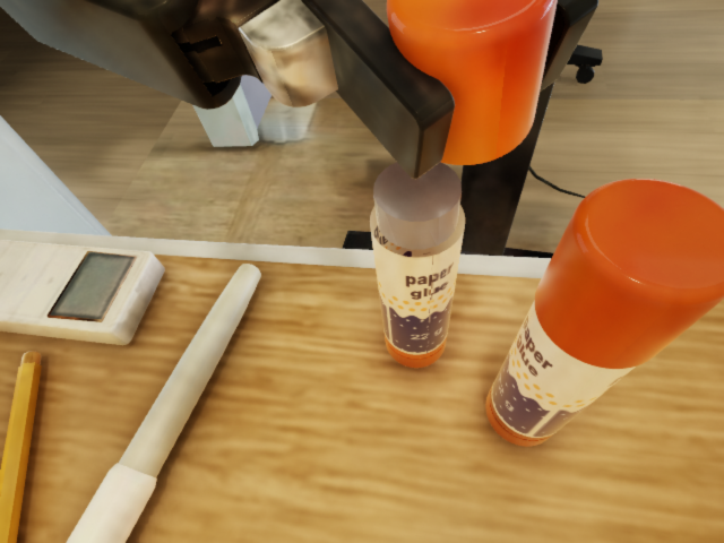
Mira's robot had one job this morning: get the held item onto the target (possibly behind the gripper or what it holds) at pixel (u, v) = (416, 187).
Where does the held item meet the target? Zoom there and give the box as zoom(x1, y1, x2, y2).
zoom(230, 0, 630, 400)
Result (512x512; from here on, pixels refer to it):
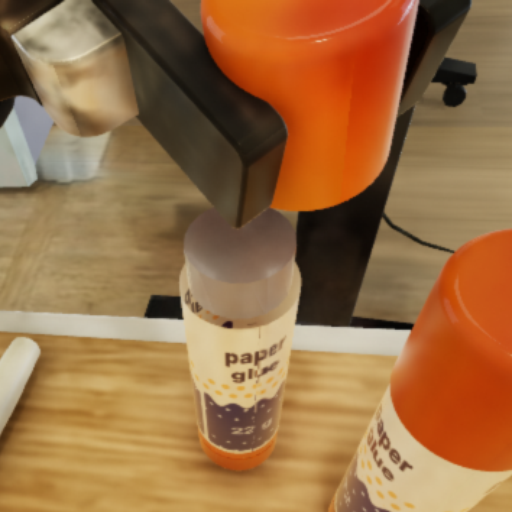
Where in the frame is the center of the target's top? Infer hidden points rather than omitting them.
(239, 239)
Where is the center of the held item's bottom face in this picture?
(304, 147)
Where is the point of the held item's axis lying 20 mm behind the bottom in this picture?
(304, 36)
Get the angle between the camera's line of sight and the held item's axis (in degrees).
43.8°
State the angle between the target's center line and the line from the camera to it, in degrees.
44.7°
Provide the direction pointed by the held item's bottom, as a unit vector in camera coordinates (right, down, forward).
[0.22, 0.41, 0.89]
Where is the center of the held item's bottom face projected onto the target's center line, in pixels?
(240, 164)
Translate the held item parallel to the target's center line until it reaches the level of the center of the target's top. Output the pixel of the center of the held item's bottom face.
(294, 224)
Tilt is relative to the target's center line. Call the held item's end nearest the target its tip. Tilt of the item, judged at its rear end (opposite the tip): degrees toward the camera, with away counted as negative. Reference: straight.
9.9°
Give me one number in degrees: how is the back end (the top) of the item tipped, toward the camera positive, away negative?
+9.9°
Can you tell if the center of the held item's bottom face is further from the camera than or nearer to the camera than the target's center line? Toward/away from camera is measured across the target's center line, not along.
Further
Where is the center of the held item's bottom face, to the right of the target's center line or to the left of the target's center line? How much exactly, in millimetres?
Right, 10.1 mm
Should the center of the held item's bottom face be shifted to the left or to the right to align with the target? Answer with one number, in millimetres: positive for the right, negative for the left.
-10.1
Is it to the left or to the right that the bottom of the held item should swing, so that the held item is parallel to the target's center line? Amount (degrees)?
Left, 5.6°
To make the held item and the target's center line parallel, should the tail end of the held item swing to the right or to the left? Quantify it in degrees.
Right, 5.6°
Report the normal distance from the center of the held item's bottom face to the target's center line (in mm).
11.0 mm
